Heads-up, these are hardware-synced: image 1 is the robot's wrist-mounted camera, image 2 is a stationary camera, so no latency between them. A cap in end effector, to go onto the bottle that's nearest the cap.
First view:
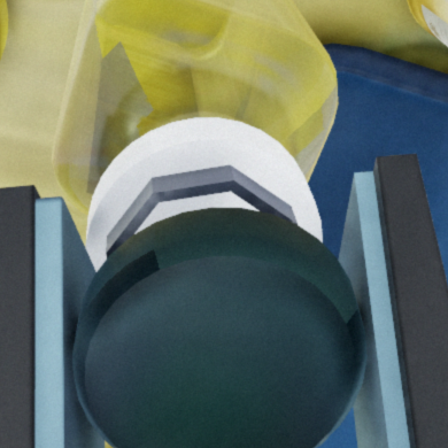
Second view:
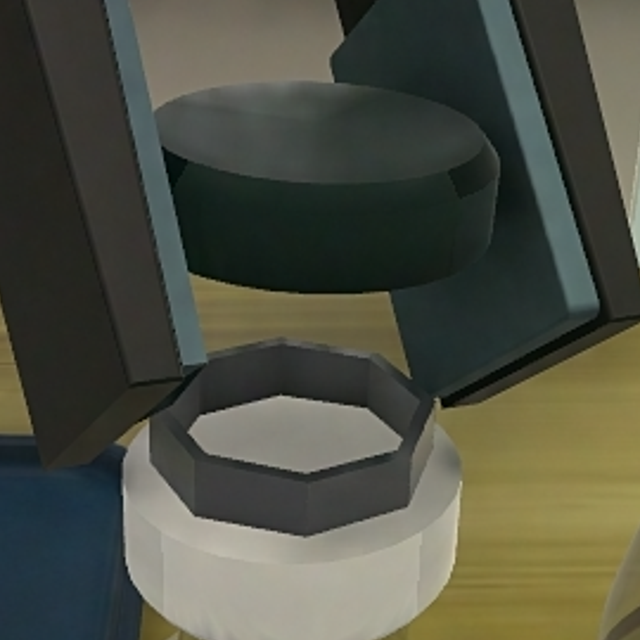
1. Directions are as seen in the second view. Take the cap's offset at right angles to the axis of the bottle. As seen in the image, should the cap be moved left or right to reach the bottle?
Left
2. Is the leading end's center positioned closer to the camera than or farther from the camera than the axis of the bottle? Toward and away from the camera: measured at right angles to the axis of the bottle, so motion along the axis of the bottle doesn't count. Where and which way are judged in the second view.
Closer
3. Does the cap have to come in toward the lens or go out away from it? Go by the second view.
out
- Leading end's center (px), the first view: [216, 333]
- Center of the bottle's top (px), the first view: [206, 274]
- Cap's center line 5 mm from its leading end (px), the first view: [217, 356]
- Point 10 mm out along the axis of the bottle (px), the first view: [211, 310]
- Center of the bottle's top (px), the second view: [292, 403]
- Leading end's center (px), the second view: [306, 225]
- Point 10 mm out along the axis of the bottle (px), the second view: [295, 308]
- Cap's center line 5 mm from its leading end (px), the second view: [311, 171]
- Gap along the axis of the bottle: 0.0190 m
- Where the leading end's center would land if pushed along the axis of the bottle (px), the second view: [300, 413]
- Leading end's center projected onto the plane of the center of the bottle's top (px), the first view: [206, 260]
